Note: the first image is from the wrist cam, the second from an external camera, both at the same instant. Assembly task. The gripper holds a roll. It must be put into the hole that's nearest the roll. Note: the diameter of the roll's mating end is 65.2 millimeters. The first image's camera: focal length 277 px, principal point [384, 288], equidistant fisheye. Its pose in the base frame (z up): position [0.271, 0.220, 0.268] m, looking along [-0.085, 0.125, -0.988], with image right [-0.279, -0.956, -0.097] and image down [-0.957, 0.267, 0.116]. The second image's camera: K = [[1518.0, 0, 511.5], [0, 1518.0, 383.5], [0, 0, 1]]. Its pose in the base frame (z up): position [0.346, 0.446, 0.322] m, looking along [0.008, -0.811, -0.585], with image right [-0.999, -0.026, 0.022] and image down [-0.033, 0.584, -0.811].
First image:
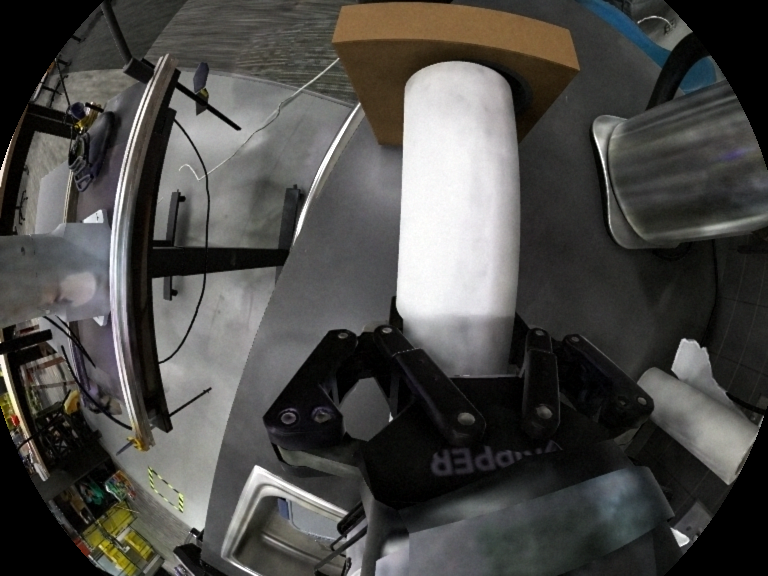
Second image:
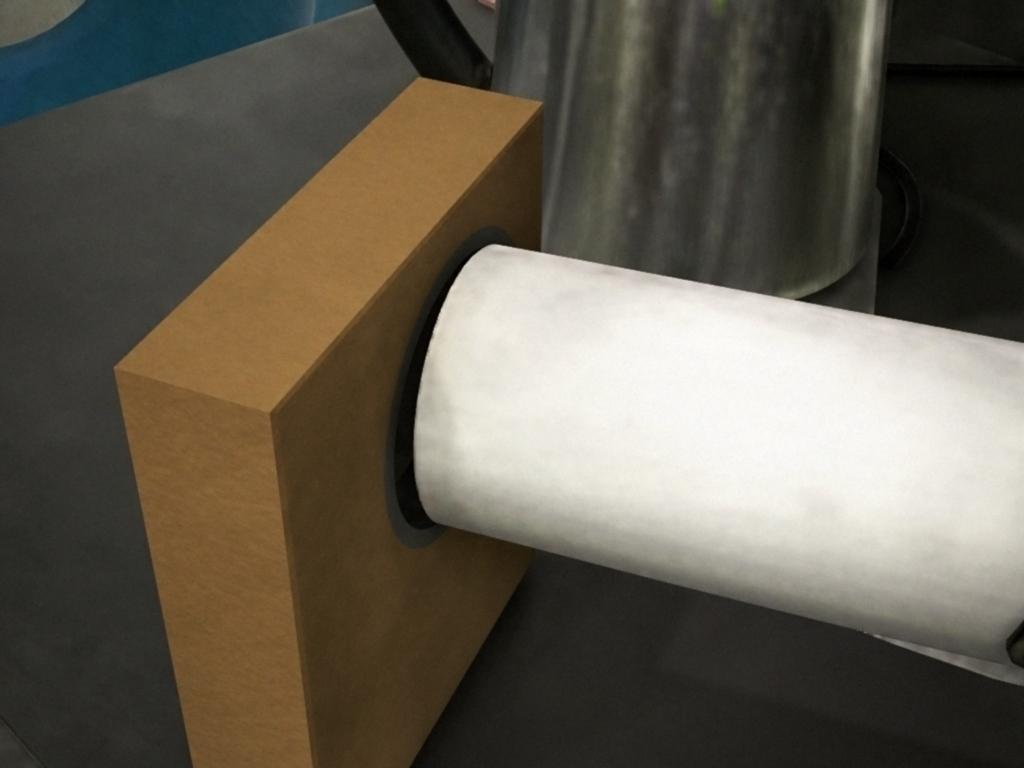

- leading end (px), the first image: [457, 93]
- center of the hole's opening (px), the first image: [472, 96]
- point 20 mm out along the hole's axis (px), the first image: [472, 121]
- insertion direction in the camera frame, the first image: [0.10, -0.99, -0.13]
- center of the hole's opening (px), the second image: [459, 389]
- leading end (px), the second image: [467, 384]
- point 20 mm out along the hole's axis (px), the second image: [535, 410]
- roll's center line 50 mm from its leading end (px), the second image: [679, 429]
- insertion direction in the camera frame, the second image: [-0.92, -0.25, 0.31]
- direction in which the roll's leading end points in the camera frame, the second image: [-0.94, -0.20, 0.28]
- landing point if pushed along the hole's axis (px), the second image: [438, 376]
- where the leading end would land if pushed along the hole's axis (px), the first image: [458, 84]
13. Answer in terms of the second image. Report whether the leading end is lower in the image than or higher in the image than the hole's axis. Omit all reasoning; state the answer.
higher
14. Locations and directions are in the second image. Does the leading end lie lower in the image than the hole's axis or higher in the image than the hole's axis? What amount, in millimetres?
higher, 1.6 mm
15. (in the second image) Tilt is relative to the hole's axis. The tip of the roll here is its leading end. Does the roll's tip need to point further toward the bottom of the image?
No
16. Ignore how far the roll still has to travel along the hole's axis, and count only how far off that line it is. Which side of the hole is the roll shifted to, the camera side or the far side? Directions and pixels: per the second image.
The camera side, 15.8 mm.
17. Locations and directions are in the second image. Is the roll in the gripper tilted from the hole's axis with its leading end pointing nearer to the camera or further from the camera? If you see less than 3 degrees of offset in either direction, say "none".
none
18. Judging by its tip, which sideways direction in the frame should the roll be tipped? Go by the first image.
Right
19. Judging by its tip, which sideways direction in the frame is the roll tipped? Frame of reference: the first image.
Left
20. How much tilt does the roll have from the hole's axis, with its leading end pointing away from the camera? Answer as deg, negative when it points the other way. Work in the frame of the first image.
1.0
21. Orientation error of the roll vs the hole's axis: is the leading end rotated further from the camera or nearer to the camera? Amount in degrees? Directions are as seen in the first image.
further, 1.0 degrees
